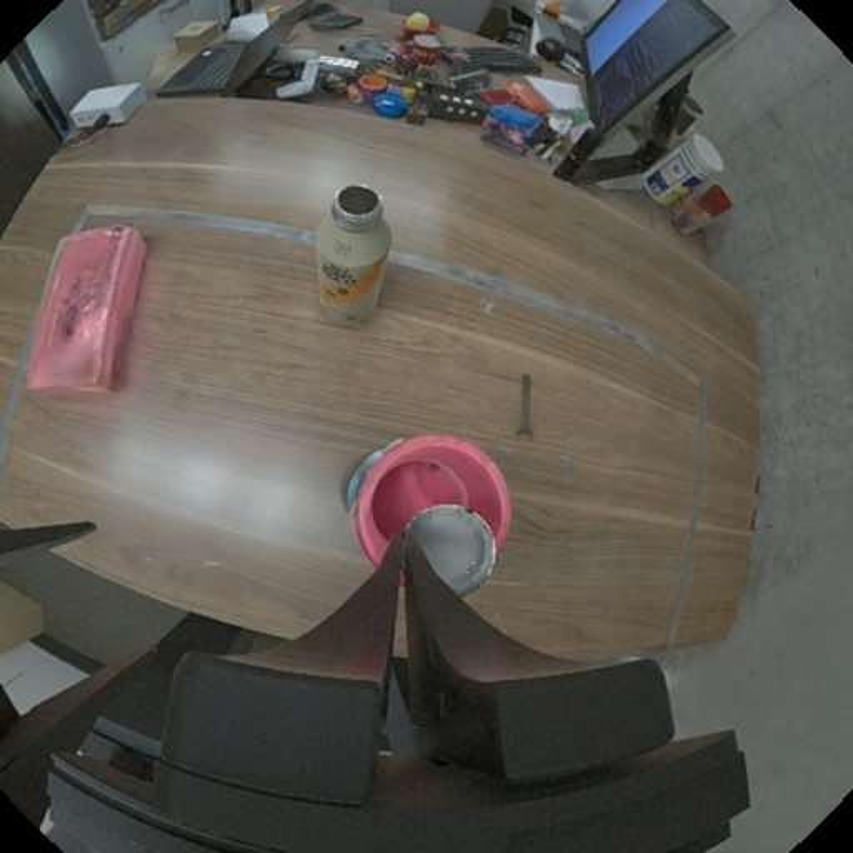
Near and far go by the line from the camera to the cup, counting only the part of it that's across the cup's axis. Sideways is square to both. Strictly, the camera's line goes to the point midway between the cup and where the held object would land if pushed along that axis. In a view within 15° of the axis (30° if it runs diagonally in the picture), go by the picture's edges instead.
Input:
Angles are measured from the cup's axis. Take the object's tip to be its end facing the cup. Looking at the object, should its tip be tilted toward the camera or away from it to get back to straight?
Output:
toward
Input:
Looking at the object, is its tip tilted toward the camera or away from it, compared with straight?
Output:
away
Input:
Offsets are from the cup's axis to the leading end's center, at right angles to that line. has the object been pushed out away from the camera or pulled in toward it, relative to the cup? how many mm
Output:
pushed out away from the camera, 7.2 mm
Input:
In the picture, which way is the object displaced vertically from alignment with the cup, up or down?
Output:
Down
